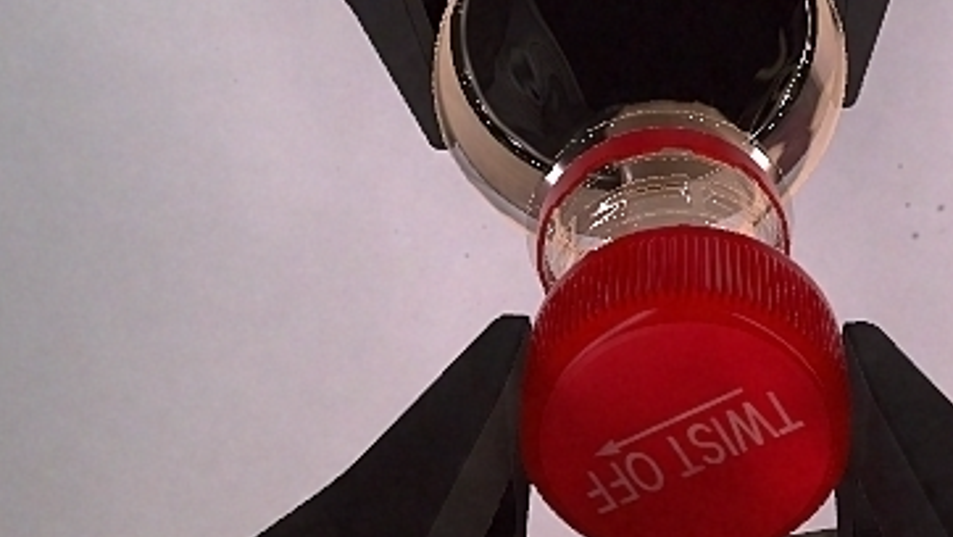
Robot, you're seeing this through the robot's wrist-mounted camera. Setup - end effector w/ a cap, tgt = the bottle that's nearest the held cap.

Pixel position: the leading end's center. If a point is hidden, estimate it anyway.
x=686, y=359
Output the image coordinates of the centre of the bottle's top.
x=671, y=314
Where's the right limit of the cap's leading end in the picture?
x=842, y=344
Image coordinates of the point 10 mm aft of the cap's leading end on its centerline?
x=685, y=426
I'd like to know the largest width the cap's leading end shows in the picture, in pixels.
313
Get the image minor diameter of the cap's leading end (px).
261
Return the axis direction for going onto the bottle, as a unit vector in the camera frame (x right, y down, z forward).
[-0.10, -0.43, 0.90]
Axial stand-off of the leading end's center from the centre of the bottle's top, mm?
17 mm
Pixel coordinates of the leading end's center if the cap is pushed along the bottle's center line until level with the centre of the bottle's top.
x=672, y=261
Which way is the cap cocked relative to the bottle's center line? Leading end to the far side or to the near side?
far side
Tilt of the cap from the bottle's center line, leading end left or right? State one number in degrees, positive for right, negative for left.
5
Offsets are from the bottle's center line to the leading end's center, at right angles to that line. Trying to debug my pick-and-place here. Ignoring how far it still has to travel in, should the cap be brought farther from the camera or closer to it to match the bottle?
Farther
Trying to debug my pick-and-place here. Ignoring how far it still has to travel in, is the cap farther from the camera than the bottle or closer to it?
Closer
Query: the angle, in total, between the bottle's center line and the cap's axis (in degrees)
6
